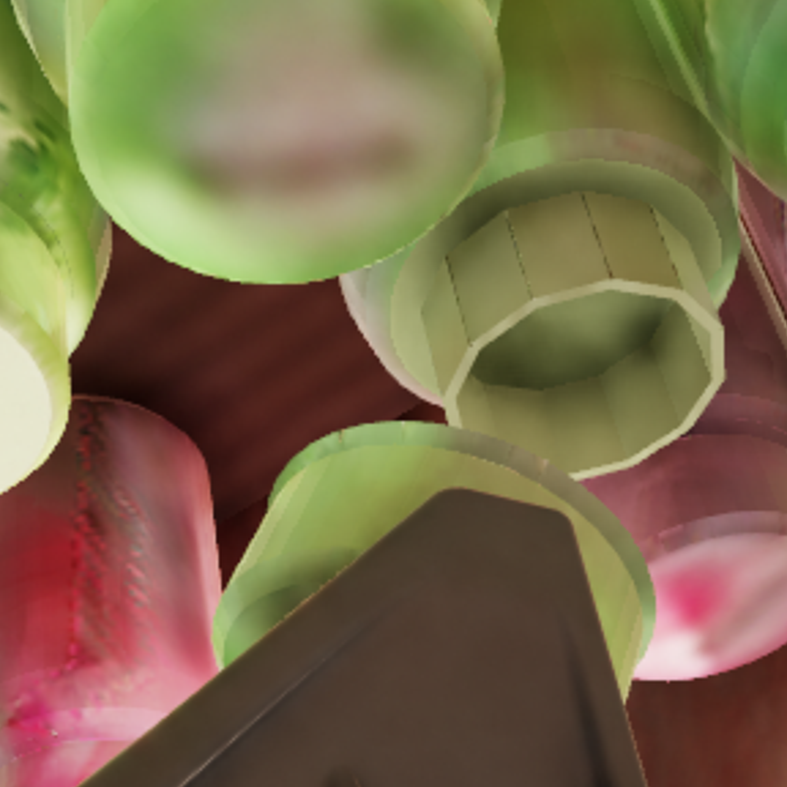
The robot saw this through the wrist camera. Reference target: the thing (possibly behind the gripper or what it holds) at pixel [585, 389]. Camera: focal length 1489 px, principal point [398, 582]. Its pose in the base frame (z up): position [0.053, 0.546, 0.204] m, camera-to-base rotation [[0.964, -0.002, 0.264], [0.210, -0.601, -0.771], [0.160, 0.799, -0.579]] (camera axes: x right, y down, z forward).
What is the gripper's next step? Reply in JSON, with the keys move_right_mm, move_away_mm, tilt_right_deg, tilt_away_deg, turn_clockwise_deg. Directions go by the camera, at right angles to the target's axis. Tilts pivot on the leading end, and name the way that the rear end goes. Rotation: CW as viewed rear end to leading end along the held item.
{"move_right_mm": 18.0, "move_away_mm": 8.8, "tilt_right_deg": 25, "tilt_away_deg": 13, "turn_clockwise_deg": 0}
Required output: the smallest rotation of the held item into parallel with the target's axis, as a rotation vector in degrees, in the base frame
[0, 28, 0]
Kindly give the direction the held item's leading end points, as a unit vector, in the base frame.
[0.47, 0.01, -0.88]
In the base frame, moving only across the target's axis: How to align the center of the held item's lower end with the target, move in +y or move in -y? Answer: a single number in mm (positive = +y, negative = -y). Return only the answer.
0
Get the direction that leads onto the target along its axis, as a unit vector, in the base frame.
[0.00, 0.00, -1.00]
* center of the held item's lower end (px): [455, 578]
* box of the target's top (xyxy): [444, 281, 724, 481]
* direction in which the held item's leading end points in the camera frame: [0.32, -0.71, 0.63]
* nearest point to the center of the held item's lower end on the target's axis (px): [646, 578]
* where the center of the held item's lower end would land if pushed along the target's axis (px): [410, 382]
